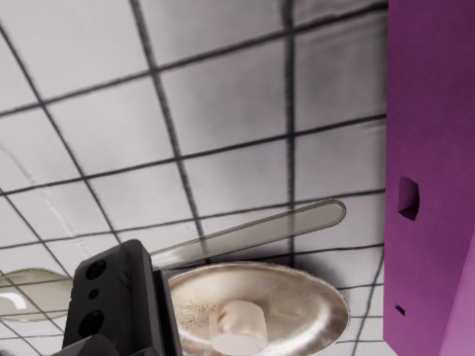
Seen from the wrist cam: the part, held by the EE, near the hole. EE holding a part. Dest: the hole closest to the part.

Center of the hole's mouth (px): (408, 199)
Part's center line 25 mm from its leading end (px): (256, 233)
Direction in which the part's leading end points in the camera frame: [0.91, -0.31, -0.27]
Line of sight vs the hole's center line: 58°
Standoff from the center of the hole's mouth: 15.1 mm
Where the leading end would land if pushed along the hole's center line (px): (398, 184)
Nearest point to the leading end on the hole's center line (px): (356, 224)
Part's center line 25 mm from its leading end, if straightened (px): (264, 249)
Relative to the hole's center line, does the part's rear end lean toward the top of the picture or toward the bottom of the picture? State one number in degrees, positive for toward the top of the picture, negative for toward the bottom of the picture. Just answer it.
11
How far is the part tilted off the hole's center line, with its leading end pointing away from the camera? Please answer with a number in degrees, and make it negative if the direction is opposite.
-9
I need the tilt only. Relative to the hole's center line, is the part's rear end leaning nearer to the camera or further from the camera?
Further
